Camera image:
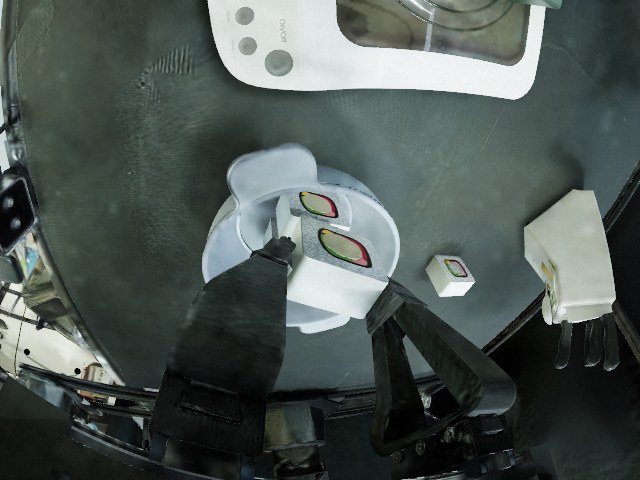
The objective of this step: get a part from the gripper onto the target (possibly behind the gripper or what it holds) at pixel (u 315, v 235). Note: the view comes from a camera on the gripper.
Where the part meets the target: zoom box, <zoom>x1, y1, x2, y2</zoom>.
<zoom>220, 180, 410, 370</zoom>
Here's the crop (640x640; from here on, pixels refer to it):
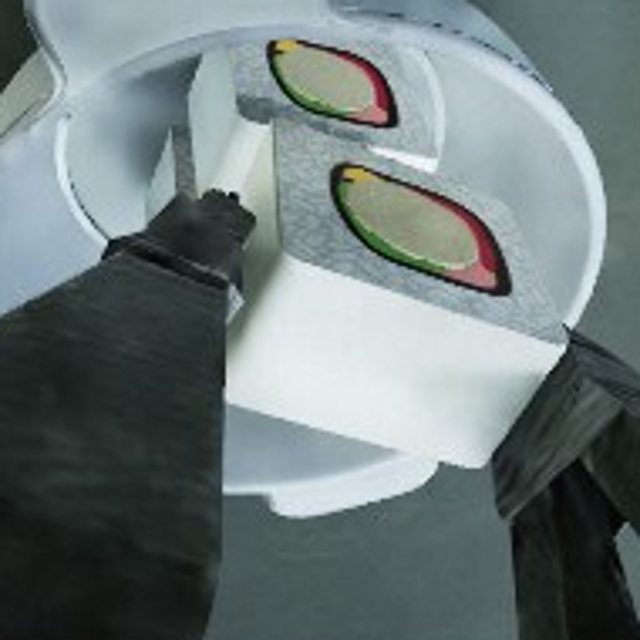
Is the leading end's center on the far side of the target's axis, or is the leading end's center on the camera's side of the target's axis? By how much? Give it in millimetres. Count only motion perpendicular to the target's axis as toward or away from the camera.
0 mm
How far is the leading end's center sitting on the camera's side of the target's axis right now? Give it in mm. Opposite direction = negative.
0
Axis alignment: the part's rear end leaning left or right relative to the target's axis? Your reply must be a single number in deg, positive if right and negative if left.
-3
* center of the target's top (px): (321, 188)
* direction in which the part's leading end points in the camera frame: [-0.09, -0.48, 0.87]
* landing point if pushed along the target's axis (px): (320, 189)
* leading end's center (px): (328, 218)
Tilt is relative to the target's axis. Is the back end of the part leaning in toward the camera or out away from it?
toward
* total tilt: 15 degrees
